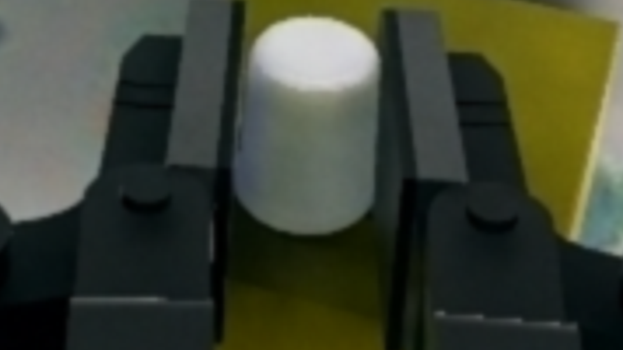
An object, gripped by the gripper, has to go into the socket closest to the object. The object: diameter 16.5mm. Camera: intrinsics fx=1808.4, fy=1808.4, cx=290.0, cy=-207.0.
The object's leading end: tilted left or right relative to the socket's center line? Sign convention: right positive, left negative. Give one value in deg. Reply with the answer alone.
1
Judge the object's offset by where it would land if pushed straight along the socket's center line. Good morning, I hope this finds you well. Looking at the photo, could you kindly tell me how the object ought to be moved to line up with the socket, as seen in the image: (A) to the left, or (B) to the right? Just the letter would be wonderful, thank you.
B
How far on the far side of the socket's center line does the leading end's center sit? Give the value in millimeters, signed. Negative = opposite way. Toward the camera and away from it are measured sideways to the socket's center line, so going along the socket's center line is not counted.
-4.0
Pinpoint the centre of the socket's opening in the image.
[323, 185]
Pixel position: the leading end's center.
[305, 185]
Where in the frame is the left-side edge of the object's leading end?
[235, 178]
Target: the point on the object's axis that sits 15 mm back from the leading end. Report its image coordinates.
[312, 84]
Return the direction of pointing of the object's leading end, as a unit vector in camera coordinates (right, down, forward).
[-0.05, 0.87, 0.50]
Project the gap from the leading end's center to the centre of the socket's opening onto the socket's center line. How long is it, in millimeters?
3.1 mm
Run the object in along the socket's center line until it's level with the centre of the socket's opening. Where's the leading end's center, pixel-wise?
[303, 205]
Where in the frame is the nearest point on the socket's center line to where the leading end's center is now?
[325, 165]
